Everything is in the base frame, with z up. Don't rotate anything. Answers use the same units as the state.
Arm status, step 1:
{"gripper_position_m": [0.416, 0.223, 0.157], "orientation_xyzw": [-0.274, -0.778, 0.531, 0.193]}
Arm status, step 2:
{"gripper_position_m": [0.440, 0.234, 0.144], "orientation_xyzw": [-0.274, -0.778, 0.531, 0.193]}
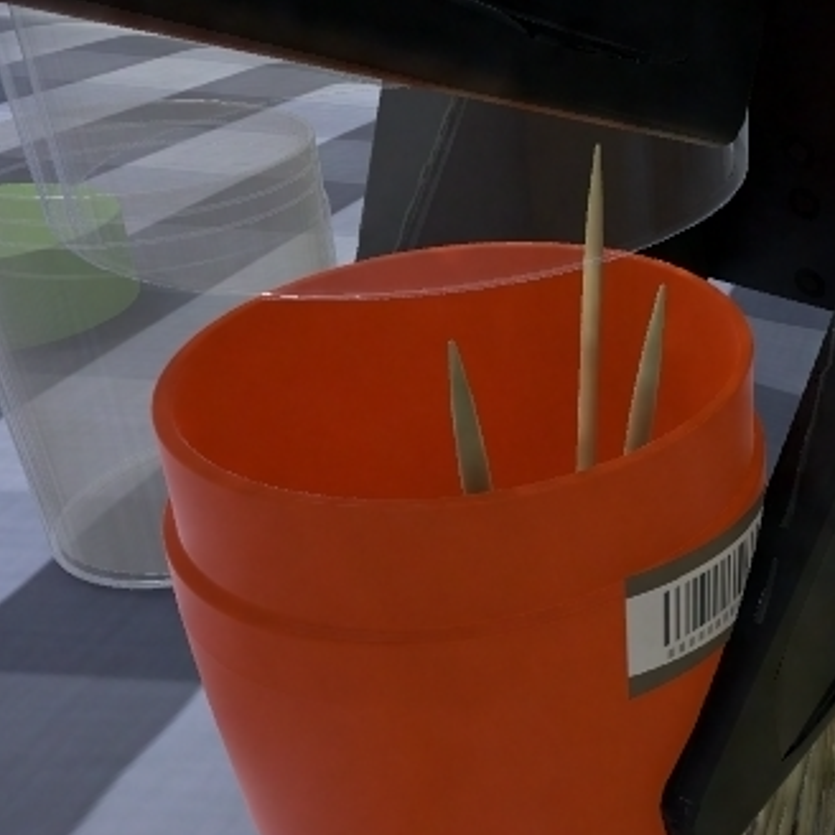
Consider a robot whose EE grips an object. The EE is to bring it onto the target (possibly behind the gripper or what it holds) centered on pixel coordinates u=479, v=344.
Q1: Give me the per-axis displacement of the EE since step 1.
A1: [0.024, 0.011, -0.013]

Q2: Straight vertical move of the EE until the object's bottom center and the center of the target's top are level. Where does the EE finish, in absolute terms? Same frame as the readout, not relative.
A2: [0.440, 0.234, 0.129]

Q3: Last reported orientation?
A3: [-0.274, -0.778, 0.531, 0.193]

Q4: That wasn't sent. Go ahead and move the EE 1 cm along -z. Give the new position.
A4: [0.440, 0.234, 0.134]
